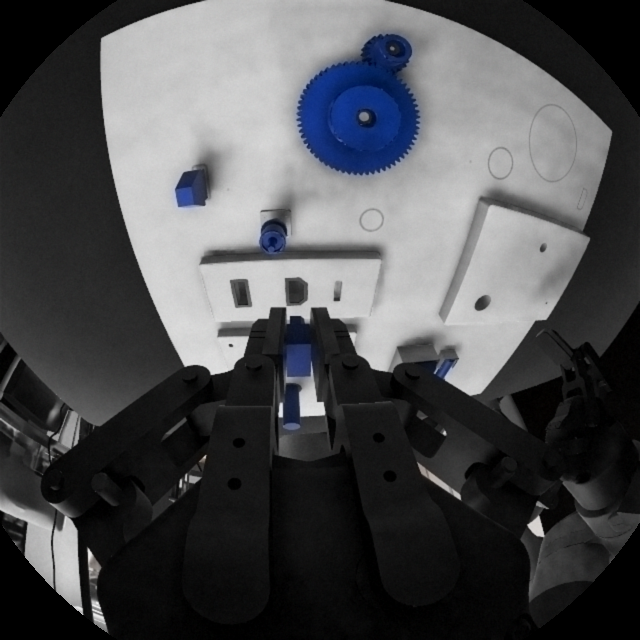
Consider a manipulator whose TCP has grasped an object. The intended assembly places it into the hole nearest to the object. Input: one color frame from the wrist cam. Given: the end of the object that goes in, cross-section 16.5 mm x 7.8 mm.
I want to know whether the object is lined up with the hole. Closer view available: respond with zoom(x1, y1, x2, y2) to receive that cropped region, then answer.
zoom(210, 240, 360, 390)
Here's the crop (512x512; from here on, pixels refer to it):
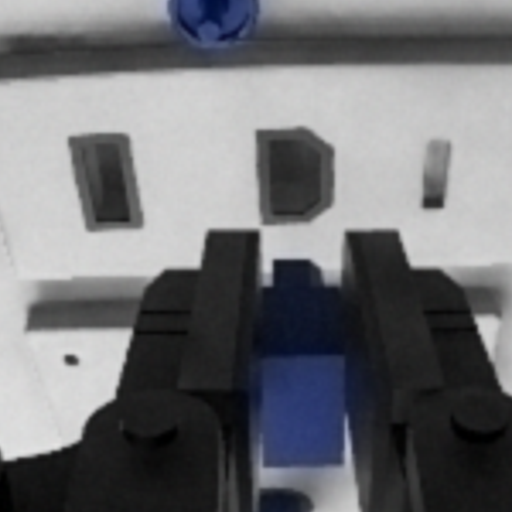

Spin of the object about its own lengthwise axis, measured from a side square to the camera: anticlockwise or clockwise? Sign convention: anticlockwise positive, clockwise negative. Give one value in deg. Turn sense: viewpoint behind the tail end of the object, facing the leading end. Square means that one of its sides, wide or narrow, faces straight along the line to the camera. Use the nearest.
-3

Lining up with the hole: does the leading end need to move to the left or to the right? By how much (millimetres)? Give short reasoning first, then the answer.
Leading end at (296,302), hole at (296,178)
Gap along the axis ≈ 37.5 mm
Pushed straight in, it lands at (292,163)
Its miss has a component of 3.0 px to the left
Scale that way ≈ 5.21 px/mm
Offset = 3.0 / 5.21 = 0.6 mm
Answer: Right, 0.6 mm

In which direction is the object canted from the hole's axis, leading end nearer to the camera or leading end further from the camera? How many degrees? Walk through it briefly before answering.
If it were straight, the object would be seen about 45° from end-on
It's seen about 37° from end-on
Its tail end leans 45 - 37 = 8° nearer to the camera, so its leading end points further from the camera
Answer: Further, 8°

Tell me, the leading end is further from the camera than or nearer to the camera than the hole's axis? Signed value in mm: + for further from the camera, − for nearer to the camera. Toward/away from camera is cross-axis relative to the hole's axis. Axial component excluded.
-3.8
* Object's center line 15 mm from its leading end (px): (300,363)
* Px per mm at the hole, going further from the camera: 4.1
